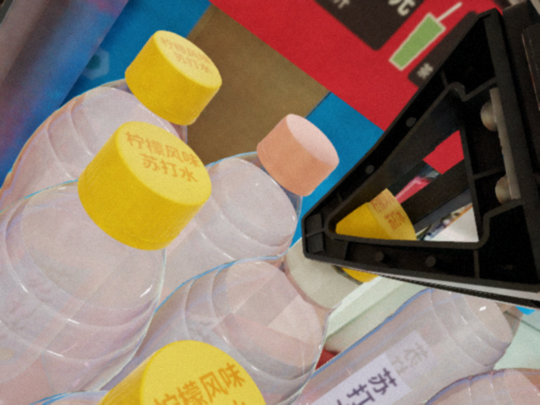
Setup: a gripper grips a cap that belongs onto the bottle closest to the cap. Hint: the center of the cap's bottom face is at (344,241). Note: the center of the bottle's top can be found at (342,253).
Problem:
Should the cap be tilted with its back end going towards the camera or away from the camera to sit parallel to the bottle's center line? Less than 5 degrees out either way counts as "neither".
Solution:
neither

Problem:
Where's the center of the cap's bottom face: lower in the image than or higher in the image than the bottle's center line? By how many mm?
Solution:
higher, 2 mm

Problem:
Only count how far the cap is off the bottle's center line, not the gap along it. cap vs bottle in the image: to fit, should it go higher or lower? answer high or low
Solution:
low

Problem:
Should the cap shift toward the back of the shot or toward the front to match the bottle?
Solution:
Toward the front

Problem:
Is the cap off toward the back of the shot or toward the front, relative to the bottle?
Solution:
Toward the back

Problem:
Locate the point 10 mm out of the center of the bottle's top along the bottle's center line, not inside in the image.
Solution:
(363,234)

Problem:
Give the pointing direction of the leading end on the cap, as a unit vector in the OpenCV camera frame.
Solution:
[-0.70, 0.56, 0.44]

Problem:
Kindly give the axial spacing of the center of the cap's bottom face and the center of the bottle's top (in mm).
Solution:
2 mm

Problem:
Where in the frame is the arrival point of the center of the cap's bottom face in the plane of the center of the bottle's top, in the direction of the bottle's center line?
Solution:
(339,245)

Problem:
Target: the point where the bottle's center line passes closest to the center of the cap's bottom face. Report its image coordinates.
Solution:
(346,249)

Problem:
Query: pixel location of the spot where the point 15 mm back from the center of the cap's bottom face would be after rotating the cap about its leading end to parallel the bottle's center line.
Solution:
(376,213)
